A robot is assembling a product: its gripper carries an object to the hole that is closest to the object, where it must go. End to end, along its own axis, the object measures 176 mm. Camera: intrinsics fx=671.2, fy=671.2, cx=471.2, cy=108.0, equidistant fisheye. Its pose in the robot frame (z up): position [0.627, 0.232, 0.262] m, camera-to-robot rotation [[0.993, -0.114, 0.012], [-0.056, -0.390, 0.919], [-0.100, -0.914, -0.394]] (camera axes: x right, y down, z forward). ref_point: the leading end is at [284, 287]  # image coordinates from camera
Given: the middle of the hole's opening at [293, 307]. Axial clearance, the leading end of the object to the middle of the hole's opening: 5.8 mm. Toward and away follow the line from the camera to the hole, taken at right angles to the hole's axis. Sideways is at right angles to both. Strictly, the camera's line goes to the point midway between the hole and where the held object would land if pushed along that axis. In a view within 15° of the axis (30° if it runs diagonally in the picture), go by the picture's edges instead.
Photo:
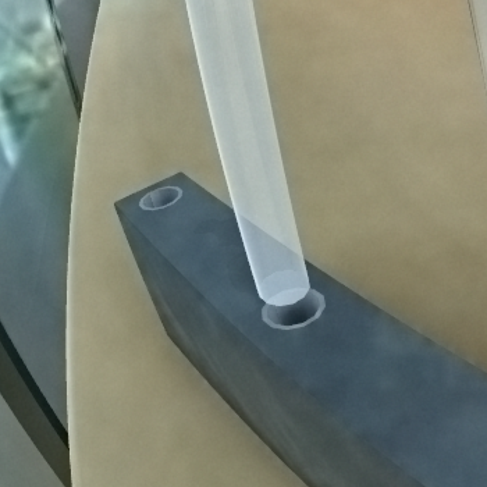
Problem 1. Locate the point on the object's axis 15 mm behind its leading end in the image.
[255, 177]
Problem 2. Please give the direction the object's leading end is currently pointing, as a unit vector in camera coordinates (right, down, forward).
[0.03, 0.88, 0.48]
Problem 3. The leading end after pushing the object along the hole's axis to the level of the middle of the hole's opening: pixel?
[296, 325]
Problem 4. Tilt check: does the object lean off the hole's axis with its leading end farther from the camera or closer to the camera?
farther
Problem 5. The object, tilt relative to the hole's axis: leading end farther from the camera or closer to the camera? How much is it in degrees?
7° farther
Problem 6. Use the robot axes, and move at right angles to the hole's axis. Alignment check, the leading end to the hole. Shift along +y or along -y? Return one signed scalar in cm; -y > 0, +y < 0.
-0.3
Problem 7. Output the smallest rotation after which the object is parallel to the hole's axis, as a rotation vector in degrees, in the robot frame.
[-6, -4, 0]
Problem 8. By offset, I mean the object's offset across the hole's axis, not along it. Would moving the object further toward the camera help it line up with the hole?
No
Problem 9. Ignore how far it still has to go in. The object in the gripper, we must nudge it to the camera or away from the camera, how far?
Away from the camera, 4 mm.
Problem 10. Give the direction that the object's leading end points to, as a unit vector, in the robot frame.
[-0.07, 0.10, -0.99]
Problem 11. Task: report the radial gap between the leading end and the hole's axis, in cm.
0.4
